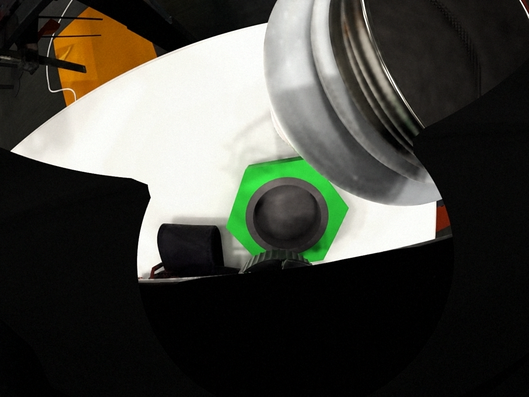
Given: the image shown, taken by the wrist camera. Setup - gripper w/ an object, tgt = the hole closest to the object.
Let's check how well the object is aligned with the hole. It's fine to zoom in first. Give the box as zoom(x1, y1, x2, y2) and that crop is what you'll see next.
zoom(160, 140, 410, 390)
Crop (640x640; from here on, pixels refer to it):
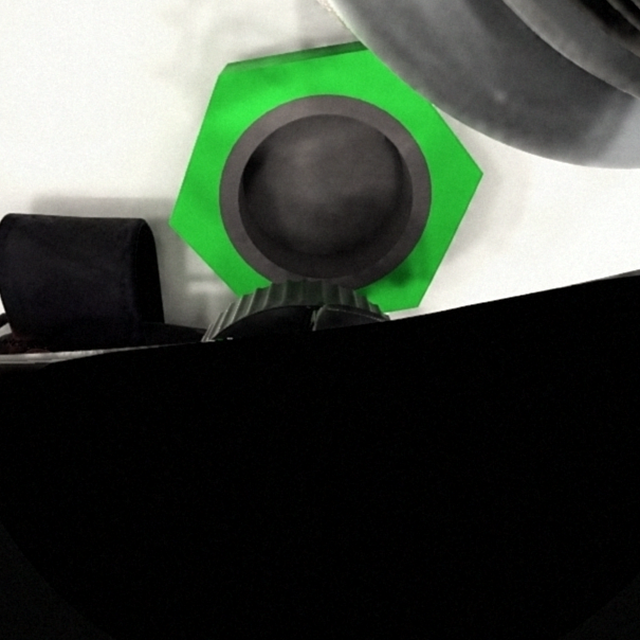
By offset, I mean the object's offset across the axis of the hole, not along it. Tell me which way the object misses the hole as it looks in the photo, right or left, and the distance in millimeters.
Left, 11.7 millimeters
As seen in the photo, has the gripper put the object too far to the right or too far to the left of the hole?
It has put it too far to the left.
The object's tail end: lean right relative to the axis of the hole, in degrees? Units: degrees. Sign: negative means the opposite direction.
0
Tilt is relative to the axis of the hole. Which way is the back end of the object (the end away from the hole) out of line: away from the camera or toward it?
Toward it
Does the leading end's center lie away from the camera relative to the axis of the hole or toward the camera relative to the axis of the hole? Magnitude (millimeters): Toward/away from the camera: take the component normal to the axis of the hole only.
32.9 mm away
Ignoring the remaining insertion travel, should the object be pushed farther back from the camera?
No.
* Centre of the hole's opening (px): (326, 200)
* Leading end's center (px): (303, 379)
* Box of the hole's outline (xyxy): [238, 114, 412, 278]
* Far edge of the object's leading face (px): (308, 465)
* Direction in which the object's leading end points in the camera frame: [0.06, -0.12, 0.99]
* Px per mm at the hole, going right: 2.5
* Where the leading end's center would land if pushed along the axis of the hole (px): (302, 275)
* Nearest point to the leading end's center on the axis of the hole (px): (336, 286)
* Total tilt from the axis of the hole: 9°
